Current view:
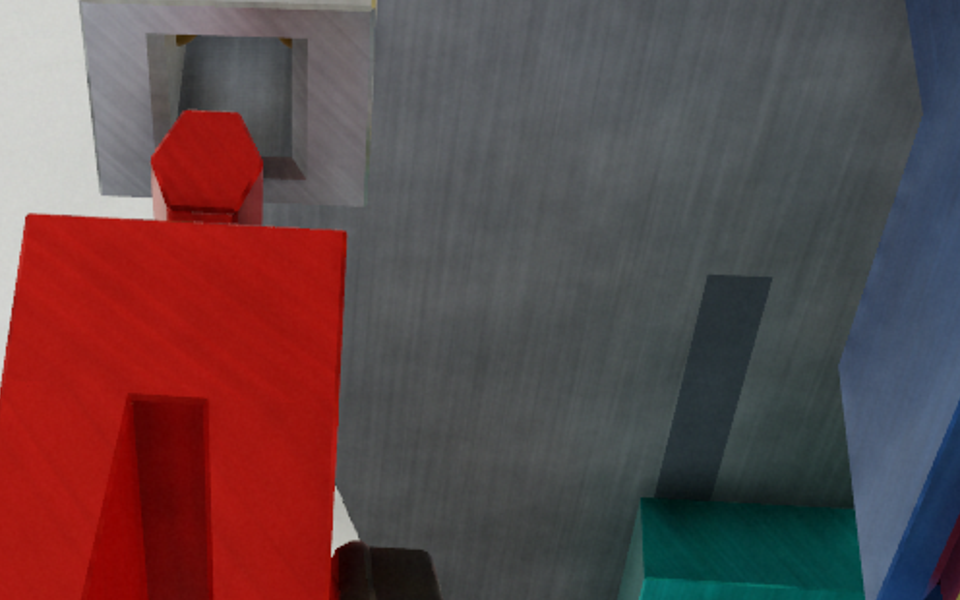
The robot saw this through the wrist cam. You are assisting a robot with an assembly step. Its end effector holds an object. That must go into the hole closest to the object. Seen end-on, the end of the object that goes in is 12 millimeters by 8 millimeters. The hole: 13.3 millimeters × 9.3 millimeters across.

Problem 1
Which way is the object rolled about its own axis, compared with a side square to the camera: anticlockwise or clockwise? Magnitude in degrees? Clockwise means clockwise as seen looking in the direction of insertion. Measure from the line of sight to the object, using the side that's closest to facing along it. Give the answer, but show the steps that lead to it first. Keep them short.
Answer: Across its leading end, its midline runs from (176, 155) to (248, 159)
Square to the camera, that would run from (176, 154) to (248, 161)
So it's rolled about 4° anticlockwise
Answer: 4° anticlockwise
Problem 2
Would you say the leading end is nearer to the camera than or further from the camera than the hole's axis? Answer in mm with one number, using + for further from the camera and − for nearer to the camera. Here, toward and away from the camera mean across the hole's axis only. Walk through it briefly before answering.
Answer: Leading end at (212, 157), hole at (228, 109)
Gap along the axis ≈ 2.8 mm
Pushed straight in, it lands at (215, 129)
Its miss has a component of 21.5 px further from the camera
Scale that way ≈ 8.91 px/mm
Offset = 21.5 / 8.91 = 2.4 mm
Answer: 2.4
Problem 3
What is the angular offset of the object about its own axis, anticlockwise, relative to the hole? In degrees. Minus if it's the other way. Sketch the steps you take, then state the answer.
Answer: Across its leading end, its midline runs from (176, 155) to (248, 159)
Matched to the hole, that would run from (176, 156) to (248, 159)
So it's rolled about 1° clockwise
Answer: -1
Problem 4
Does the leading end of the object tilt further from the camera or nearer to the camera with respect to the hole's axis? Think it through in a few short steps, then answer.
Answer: Leading end at (212, 157)
30 mm back along its center line: (178, 518)
If it were straight, that would be at (176, 501)
The difference has a component of 17.7 px further from the camera
At about 7.88 px/mm, that's 17.7 / 7.88 = 2.2 mm
Its rear end leans asin(2.2 / 30) = 4° that way, so its leading end points nearer to the camera
Answer: nearer
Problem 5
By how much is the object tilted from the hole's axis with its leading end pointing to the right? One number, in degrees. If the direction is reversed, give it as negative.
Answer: -1
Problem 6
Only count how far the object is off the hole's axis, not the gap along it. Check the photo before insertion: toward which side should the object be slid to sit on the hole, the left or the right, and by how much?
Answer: The right, 0.8 mm
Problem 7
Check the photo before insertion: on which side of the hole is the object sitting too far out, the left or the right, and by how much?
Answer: The left, 0.8 mm
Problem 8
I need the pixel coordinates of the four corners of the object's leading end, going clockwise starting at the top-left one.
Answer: (174, 106), (249, 110), (248, 206), (178, 202)
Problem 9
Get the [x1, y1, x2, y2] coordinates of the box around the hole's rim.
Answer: [153, 38, 299, 175]
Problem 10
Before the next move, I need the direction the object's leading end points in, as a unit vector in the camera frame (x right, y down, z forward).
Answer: [0.10, -0.83, 0.55]
